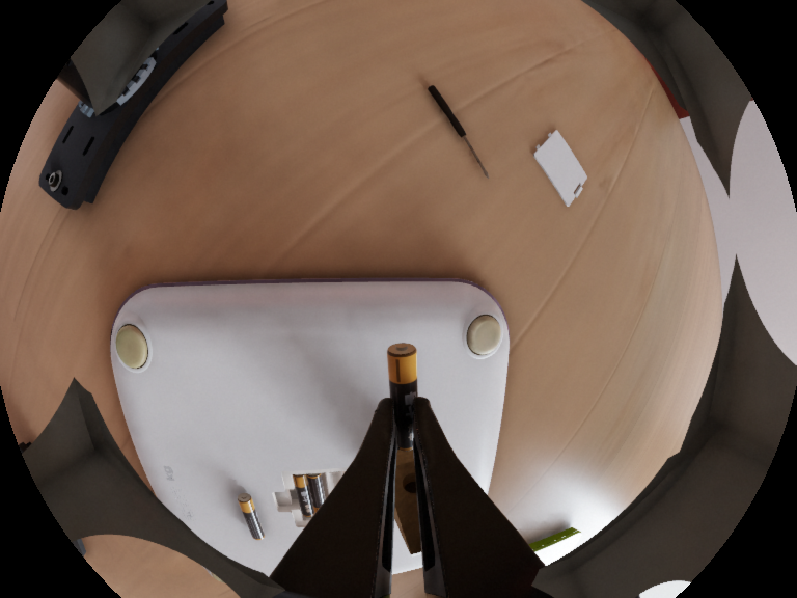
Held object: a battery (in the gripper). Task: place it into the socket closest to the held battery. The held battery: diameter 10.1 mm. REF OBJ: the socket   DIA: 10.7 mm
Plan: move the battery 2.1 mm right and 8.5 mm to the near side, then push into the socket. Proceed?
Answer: Not yet. Tilt the battery's tail end 20.0 deg to the near side, pivoting on its leading end. Then make that move, and slide it straight in.
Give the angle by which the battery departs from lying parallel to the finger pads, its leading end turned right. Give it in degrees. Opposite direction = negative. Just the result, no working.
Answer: +1.4
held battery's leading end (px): (406, 443)
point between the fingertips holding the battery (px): (403, 408)
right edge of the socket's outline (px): (425, 482)
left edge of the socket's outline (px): (402, 483)
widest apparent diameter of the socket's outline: 23 px
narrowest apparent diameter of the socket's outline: 20 px
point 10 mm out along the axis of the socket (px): (413, 476)
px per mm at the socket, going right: 2.1
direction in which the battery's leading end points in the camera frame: [0.05, 0.97, 0.24]
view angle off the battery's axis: 46.4 deg
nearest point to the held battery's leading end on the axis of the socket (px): (412, 461)
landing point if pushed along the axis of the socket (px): (408, 467)
